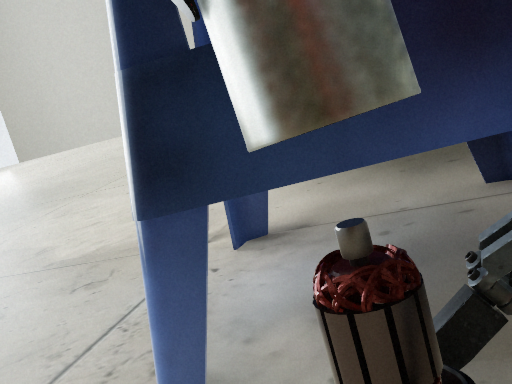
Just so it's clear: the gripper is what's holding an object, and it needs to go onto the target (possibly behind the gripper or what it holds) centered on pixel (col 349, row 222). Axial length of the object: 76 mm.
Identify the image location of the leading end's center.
(333, 123)
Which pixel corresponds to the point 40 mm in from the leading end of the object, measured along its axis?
(293, 6)
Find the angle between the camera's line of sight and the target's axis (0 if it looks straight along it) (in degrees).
74°
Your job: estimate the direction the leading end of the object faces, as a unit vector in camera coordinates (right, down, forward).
[0.33, 0.94, 0.06]
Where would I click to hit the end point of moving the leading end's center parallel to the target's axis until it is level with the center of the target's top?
(358, 224)
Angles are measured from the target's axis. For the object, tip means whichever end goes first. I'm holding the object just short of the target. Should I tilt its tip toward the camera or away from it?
Away from the camera.
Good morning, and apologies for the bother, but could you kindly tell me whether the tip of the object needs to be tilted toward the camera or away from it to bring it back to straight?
Away
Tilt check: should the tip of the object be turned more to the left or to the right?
left
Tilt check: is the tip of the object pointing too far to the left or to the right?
right
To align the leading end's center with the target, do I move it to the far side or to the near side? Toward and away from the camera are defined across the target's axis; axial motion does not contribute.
Far side
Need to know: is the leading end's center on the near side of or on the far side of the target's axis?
Near side
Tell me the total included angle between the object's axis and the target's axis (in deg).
8°
